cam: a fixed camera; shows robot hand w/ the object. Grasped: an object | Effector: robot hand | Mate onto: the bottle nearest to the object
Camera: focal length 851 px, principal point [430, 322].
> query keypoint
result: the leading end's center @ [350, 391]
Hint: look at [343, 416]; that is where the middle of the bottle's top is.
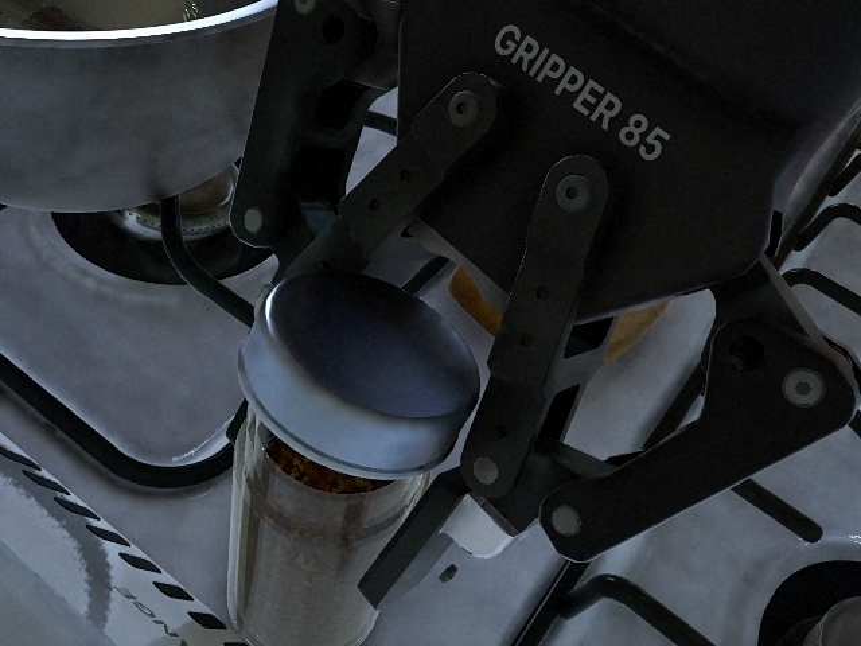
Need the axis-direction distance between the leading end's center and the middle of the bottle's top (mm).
9.5

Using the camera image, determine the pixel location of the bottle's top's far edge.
[359, 343]

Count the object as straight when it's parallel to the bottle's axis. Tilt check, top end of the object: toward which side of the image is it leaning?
Right

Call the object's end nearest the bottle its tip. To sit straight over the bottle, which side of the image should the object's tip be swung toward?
Right

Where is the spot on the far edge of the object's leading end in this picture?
[359, 324]

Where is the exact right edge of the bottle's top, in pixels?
[436, 435]

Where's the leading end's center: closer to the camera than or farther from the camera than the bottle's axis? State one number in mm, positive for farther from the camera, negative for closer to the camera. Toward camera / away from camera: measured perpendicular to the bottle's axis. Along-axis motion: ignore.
-0.3

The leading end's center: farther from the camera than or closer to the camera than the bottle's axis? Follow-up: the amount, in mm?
0.3 mm closer

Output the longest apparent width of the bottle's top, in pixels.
191

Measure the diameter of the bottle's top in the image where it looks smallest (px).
158

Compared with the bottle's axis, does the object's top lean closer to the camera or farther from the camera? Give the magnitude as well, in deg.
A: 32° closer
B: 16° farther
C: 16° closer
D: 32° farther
B

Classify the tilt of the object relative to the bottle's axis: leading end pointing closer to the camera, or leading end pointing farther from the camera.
Closer

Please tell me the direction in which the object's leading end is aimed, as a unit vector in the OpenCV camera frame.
[-0.41, 0.75, 0.52]
